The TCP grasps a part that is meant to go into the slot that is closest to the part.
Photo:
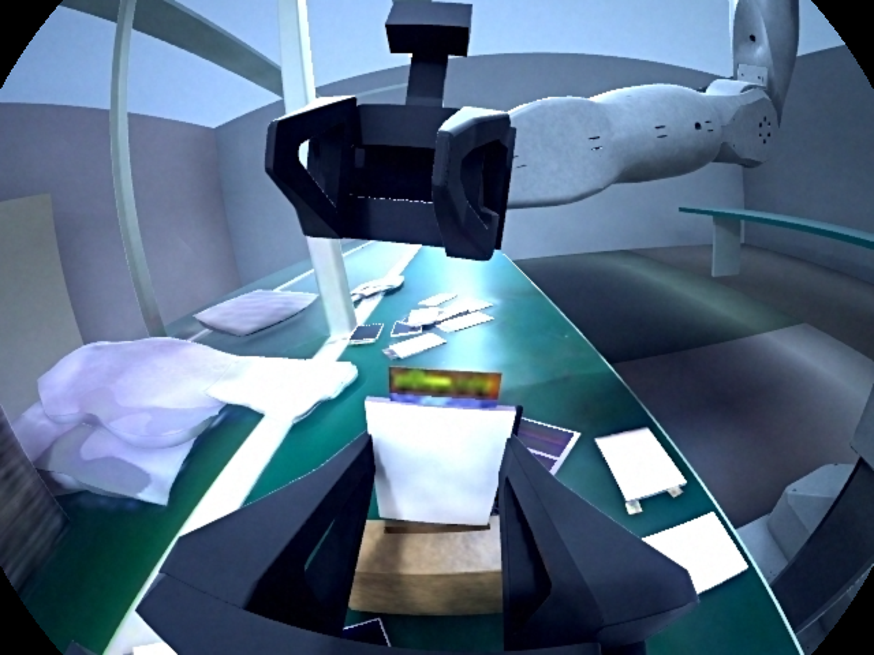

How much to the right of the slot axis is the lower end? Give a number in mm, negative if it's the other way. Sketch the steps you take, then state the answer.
Lower end at (433, 520), slot at (435, 529)
Gap along the axis ≈ 6.5 mm
Pushed straight in, it lands at (435, 529)
Its miss has a component of 0.1 px left
Scale that way ≈ 2.35 px/mm
Offset = 0.1 / 2.35 = 0.0 mm
Answer: 0.0
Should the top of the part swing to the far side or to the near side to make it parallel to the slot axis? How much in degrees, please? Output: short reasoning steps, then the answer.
Lower end at (433, 520)
50 mm back along its center line: (439, 438)
If it were straight, that would be at (409, 427)
The difference has a component of 13.7 px to the near side
At about 1.83 px/mm, that's 13.7 / 1.83 = 7.5 mm
Its top leans asin(7.5 / 50) = 9° that way, so its lower end points to the far side
Answer: 9° to the far side
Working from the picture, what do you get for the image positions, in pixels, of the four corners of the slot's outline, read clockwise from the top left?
(385, 526), (489, 522), (490, 529), (383, 533)
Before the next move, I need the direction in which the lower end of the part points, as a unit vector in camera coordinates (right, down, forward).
[-0.05, 0.90, 0.44]
